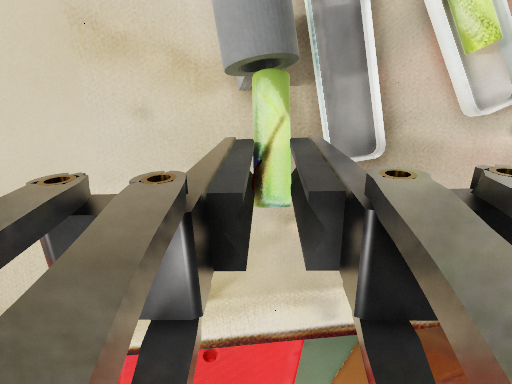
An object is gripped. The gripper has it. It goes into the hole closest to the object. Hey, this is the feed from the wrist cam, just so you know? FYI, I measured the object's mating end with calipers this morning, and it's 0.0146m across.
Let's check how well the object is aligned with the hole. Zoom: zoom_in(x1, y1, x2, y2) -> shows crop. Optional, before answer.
zoom_in(170, 30, 350, 210)
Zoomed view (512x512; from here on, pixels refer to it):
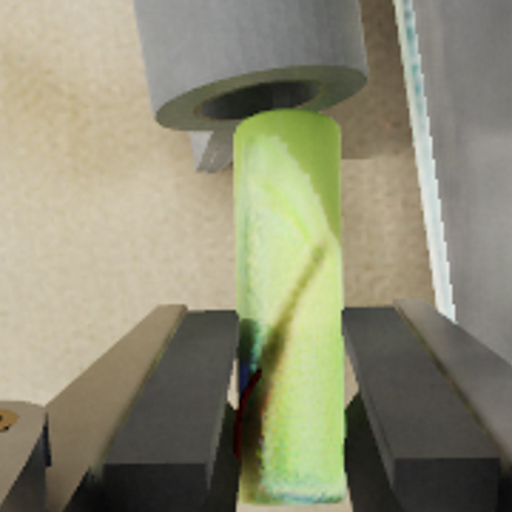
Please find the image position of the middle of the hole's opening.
(260, 101)
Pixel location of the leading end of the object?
(287, 129)
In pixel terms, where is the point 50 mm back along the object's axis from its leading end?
(292, 489)
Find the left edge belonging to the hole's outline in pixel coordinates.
(200, 113)
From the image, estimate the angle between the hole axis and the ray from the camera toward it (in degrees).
76°
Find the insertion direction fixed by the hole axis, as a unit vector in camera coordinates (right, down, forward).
[-0.16, -0.97, -0.15]
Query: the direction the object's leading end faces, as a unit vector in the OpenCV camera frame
[-0.01, -1.00, 0.02]
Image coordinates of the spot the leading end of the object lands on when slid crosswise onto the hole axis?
(263, 125)
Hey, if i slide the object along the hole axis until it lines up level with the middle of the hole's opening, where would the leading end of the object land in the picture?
(283, 106)
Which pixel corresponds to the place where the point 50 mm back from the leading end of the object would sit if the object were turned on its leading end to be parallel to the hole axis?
(339, 478)
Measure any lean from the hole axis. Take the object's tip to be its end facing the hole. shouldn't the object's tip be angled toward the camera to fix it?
yes
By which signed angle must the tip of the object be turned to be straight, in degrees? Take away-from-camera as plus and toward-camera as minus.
-11°
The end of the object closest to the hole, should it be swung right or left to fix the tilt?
It should be swung left.
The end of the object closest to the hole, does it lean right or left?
It leans right.
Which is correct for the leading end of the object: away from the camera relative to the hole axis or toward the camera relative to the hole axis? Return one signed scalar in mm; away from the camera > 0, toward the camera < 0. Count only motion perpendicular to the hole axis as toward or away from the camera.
4.8
